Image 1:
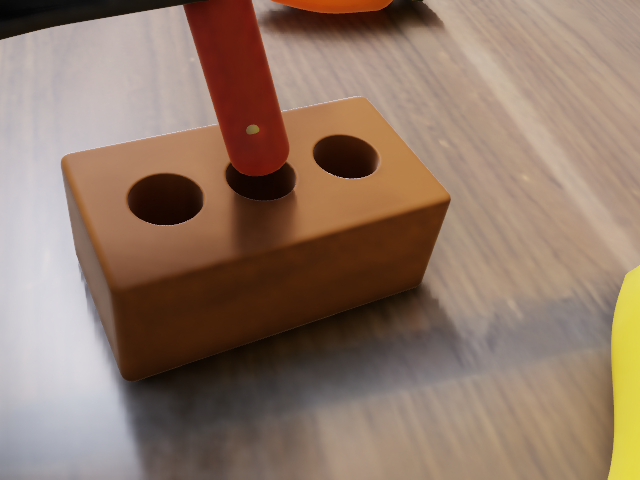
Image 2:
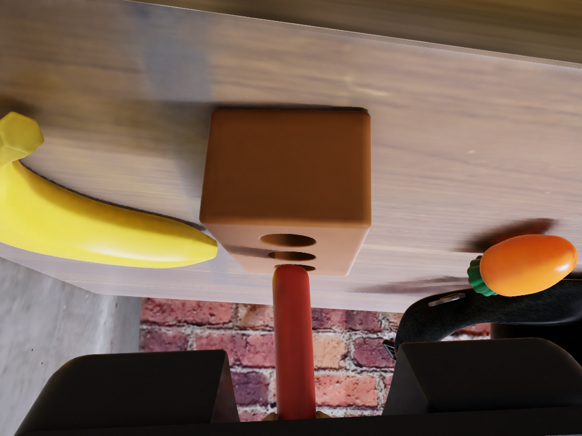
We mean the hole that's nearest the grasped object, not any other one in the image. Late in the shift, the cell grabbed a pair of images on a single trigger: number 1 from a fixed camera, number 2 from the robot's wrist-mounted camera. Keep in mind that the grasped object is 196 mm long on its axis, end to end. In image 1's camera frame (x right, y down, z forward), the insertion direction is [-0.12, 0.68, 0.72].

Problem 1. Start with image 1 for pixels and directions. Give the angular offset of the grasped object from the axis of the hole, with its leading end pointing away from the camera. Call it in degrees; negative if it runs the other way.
6
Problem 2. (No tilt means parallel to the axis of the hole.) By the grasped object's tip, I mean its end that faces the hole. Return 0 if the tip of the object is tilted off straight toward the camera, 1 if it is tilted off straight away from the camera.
1
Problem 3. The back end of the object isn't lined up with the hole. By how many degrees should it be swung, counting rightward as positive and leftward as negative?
+15°
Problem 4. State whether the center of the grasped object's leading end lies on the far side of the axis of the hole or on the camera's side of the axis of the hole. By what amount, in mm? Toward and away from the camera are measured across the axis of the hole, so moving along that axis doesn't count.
Camera's side, 0.3 mm
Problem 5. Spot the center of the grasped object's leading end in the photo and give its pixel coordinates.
x=263, y=164
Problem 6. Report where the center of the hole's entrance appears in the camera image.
x=261, y=176
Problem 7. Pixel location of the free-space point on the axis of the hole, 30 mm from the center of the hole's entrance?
x=268, y=87
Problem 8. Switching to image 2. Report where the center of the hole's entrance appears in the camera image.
x=291, y=256
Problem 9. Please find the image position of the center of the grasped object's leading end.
x=290, y=267
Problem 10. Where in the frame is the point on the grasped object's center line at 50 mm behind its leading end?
x=285, y=395
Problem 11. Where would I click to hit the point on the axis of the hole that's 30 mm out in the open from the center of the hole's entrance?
x=288, y=330
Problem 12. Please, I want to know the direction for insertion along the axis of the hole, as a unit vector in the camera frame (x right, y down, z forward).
[0.05, -0.96, 0.29]
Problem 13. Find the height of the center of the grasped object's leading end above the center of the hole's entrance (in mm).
4.8 mm
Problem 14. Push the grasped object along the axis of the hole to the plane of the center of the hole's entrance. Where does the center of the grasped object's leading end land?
x=290, y=256
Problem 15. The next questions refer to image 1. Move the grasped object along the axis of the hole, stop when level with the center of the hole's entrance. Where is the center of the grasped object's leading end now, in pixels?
x=262, y=176
